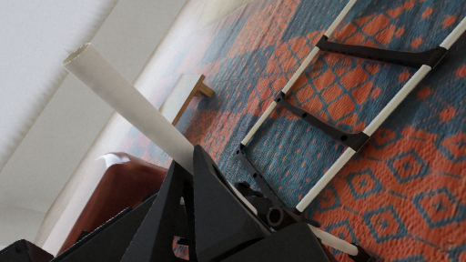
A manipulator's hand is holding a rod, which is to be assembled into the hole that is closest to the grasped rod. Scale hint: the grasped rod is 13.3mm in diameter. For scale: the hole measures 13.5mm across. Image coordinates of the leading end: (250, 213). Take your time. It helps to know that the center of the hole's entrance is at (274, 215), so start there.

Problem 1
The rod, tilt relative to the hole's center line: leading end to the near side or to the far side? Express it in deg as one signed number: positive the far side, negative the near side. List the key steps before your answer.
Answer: If it were straight, the rod would be seen about 45° from end-on
It's seen about 28° from end-on
Its rear end leans 45 - 28 = 17° to the near side, so its leading end points to the far side
Final answer: 17

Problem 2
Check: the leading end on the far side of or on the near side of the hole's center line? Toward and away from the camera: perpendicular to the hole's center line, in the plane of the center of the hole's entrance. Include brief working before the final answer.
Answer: Leading end at (250, 213), hole at (274, 215)
Gap along the axis ≈ 26.1 mm
Pushed straight in, it lands at (267, 221)
Its miss has a component of 5.2 px to the far side
Scale that way ≈ 0.82 px/mm
Offset = 5.2 / 0.82 = 6.3 mm
Final answer: Far side

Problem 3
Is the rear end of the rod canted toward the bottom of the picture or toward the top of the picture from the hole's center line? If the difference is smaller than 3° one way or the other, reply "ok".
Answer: Up

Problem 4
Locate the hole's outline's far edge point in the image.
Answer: (269, 213)

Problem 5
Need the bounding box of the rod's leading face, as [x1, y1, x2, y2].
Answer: [243, 206, 257, 221]

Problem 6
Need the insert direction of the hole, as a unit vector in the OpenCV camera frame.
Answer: [0.70, 0.47, 0.53]

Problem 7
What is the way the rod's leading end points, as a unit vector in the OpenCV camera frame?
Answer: [0.42, 0.60, 0.68]

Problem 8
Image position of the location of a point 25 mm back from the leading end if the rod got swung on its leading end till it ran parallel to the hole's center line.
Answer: (231, 205)

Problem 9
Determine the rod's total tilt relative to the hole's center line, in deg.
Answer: 20
